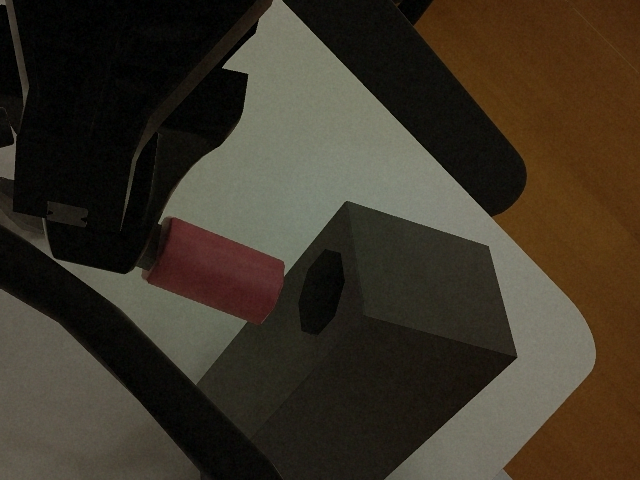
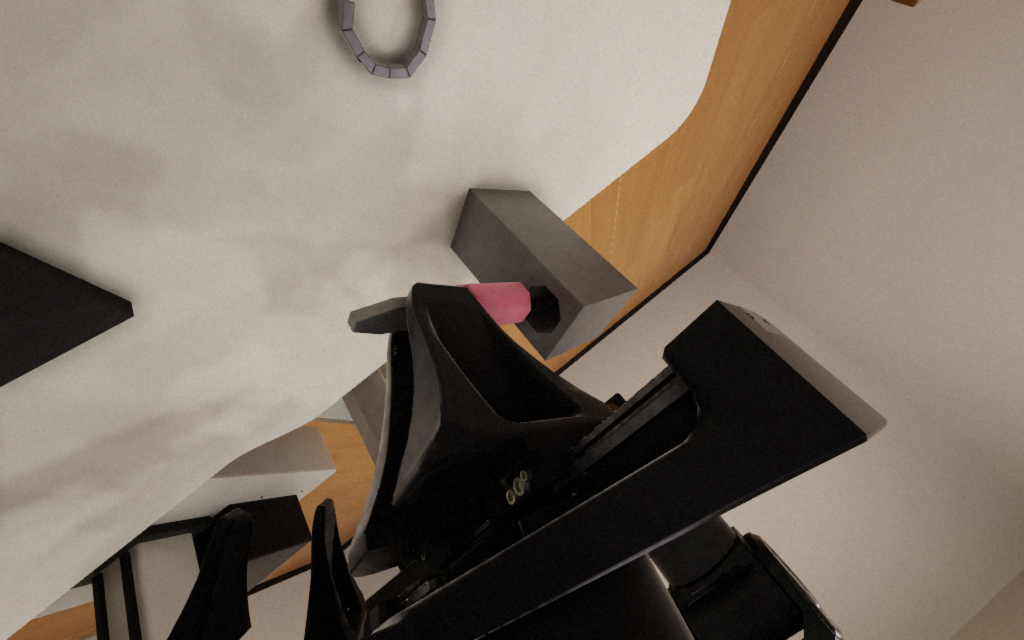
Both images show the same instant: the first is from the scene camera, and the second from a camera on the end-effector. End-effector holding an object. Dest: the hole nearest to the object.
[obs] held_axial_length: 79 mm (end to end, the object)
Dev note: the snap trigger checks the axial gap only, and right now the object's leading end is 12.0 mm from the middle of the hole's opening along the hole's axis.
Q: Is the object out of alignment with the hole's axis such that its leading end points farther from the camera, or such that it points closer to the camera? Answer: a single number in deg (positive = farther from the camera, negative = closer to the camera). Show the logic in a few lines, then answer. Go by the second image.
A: If it were straight, the object would be seen about 47° from end-on
It's seen about 41° from end-on
Its rear end leans 47 - 41 = 6° closer to the camera, so its leading end points farther from the camera
=> 6
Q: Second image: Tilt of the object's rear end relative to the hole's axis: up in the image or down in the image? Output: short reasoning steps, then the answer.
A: Leading end at (516, 302)
50 mm back along its center line: (430, 311)
If it were straight, that would be at (425, 326)
The difference has a component of 12.6 px up in the image
At about 2.62 px/mm, that's 12.6 / 2.62 = 4.8 mm
Its rear end leans asin(4.8 / 50) = 6° that way, so its leading end points down in the image
=> Up
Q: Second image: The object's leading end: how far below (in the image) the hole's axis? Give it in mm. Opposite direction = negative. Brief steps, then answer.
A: Leading end at (516, 302), hole at (540, 309)
Gap along the axis ≈ 12.0 mm
Pushed straight in, it lands at (533, 297)
Its miss has a component of 13.7 px up in the image
Scale that way ≈ 1.97 px/mm
Offset = 13.7 / 1.97 = 7.0 mm
=> -7.0
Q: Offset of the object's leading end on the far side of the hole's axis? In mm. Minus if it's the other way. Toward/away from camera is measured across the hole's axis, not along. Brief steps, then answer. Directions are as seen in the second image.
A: The second image: leading end at (516, 302), hole at (540, 309)
The first image: leading end at (269, 292), hole at (320, 292)
Let g be the gap along the axis, d the offset away from the second image's camera, and s the offset downward in the second image
s ≈ -7.0 mm
In the second image it looks 10.2 mm out along the axis: 0.69 g + 0.73 d + 0.02 s = 10.2
In the first image it looks 13.6 mm out along the axis: 0.89 g - 0.07 d - 0.44 s = 13.6
Solving: g = 12.0 mm, d = 2.8 mm
=> 2.8
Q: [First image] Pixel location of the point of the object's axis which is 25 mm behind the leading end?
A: (188, 260)
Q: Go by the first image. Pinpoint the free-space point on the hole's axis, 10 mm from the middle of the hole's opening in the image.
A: (289, 283)
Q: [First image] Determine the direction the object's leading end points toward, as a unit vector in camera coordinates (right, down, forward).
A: [0.87, 0.36, 0.33]
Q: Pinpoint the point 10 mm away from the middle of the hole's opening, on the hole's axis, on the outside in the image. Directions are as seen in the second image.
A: (527, 313)
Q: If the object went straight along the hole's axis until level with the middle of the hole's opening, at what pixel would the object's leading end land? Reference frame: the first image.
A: (307, 302)
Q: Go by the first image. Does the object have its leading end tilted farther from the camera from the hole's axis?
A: No
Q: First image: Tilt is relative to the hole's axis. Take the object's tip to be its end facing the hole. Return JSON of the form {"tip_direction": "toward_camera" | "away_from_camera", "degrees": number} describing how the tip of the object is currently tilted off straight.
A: {"tip_direction": "toward_camera", "degrees": 7}
